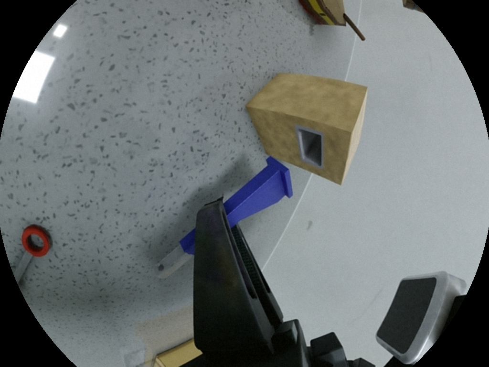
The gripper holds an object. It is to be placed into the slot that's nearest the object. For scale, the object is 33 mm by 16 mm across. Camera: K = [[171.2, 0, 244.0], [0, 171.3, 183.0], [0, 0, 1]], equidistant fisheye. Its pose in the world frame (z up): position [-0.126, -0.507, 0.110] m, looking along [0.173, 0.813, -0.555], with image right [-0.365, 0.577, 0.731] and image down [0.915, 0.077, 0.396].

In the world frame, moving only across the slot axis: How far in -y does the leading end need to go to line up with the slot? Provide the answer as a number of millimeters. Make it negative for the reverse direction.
+0.6
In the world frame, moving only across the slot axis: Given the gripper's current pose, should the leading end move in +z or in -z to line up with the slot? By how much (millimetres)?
6.1 mm +z
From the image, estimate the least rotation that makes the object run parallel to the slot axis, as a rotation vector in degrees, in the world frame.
[-6, -12, 3]
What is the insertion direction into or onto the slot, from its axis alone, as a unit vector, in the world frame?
[-0.89, 0.45, 0.00]
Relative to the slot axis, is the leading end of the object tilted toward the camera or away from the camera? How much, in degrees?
2 deg toward
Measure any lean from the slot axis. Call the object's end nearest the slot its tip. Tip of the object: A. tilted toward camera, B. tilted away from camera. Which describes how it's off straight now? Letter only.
A
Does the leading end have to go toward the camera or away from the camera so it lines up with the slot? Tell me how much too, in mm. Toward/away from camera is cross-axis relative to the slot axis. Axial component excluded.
3.0 mm toward
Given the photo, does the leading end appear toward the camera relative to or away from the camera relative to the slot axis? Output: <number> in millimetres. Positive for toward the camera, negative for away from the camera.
-3.0
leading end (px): [283, 177]
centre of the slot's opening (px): [310, 148]
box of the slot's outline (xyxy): [297, 128, 321, 166]
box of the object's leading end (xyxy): [270, 155, 293, 196]
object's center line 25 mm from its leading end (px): [254, 203]
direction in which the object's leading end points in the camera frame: [0.75, -0.65, 0.12]
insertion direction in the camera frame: [0.58, -0.78, 0.21]
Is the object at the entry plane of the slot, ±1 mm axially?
no
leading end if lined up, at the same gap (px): [290, 180]
